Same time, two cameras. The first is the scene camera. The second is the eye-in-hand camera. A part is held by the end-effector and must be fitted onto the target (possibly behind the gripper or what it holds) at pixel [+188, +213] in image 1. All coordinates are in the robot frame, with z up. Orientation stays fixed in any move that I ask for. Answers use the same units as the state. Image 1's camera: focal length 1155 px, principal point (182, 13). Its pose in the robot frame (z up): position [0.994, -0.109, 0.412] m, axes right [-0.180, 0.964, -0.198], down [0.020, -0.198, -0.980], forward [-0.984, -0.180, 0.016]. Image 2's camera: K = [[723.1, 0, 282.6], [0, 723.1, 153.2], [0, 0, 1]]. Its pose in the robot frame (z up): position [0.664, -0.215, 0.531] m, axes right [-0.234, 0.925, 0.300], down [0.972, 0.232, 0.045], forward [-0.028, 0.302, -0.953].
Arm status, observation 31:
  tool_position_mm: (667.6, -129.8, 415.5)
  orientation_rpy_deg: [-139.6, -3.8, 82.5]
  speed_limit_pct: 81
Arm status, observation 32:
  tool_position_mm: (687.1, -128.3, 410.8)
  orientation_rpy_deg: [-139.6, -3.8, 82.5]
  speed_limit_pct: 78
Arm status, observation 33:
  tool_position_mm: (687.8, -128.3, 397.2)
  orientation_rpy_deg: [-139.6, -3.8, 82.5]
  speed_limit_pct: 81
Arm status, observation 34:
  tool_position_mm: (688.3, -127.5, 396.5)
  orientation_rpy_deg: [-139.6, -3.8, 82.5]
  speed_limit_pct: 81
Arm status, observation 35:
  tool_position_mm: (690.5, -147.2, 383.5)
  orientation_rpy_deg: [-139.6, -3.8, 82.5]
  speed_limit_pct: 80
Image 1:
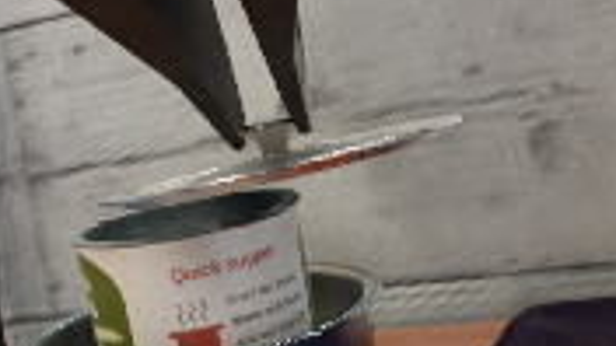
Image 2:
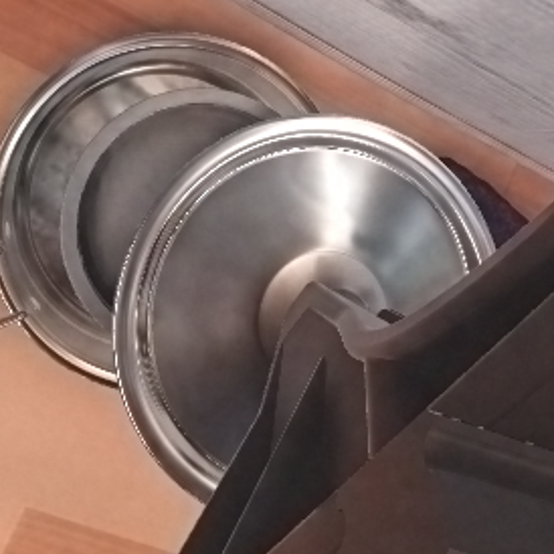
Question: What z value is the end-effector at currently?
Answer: 383.5 mm
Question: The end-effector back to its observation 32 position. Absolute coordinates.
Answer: (687.1, -128.3, 410.8)
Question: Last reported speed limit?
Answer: 80%
